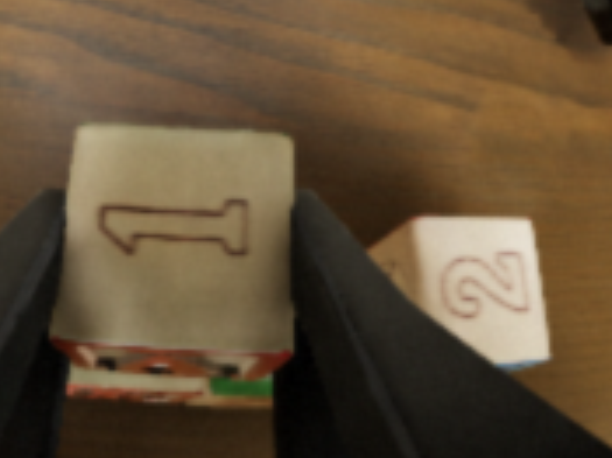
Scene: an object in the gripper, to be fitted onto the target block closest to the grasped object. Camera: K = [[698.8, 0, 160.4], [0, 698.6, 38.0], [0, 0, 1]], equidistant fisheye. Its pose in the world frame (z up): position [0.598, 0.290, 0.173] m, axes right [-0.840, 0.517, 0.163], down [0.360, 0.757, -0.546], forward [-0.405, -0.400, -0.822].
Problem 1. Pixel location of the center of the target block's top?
(136, 318)
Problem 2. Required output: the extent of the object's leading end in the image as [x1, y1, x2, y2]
[76, 197, 265, 380]
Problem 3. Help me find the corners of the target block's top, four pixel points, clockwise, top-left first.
(72, 241), (207, 253), (204, 394), (59, 384)
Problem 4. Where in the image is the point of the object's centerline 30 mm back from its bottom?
(179, 232)
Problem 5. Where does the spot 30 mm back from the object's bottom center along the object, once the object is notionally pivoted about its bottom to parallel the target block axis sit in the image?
(218, 233)
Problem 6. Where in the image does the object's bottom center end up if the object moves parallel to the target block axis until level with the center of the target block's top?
(147, 320)
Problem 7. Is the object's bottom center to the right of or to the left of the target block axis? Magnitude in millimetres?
right, 2 mm
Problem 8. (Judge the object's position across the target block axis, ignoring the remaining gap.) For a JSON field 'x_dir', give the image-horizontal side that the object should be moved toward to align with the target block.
left
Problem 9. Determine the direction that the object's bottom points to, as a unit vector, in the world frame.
[-0.14, 0.09, -0.99]
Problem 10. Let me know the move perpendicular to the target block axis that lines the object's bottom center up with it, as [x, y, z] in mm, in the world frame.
[1.8, -1.5, 0.0]
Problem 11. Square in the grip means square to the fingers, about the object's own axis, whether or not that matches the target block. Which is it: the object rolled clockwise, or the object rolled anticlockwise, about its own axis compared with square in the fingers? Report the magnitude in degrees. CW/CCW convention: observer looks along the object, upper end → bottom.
clockwise, 2 degrees
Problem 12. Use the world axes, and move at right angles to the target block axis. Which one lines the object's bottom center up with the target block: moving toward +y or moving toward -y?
-y
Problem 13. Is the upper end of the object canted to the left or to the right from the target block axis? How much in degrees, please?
left, 10 degrees
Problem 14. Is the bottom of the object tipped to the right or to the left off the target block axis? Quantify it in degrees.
right, 10 degrees
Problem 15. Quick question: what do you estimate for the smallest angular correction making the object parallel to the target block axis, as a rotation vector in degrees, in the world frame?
[-5, -8, 0]
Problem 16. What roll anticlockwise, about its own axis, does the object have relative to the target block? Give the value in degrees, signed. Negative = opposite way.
-2
